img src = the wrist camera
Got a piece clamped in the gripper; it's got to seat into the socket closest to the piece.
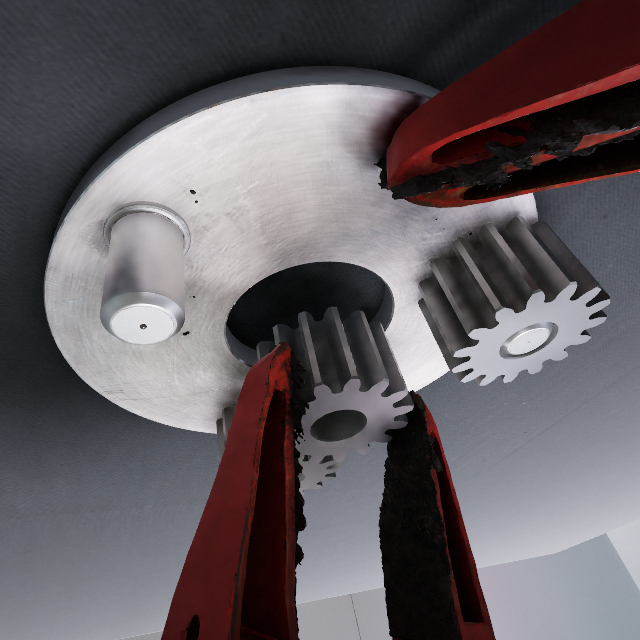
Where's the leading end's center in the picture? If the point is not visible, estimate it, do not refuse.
[321, 355]

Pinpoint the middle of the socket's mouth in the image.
[311, 326]

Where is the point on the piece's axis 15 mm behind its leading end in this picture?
[331, 395]

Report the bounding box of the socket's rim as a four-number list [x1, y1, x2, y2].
[225, 262, 392, 374]

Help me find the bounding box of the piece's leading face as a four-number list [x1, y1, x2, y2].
[253, 305, 387, 396]

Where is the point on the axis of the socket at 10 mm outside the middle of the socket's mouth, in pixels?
[318, 353]

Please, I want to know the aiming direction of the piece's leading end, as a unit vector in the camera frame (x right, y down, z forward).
[-0.19, -0.70, 0.69]

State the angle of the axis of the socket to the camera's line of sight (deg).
52

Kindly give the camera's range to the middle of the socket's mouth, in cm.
13.0 cm

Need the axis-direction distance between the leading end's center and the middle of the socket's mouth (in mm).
4

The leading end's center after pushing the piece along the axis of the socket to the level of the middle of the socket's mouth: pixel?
[318, 344]

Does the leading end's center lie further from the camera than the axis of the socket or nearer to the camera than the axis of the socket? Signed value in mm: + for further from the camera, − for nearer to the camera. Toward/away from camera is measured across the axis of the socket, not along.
10

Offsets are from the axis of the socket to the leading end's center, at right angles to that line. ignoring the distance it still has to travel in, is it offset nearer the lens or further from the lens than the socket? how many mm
further from the lens, 10 mm

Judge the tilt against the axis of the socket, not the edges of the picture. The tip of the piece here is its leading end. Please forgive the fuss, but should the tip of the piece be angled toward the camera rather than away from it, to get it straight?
Yes

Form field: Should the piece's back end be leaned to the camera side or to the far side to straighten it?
The back end should be leaned 5° to the far side.
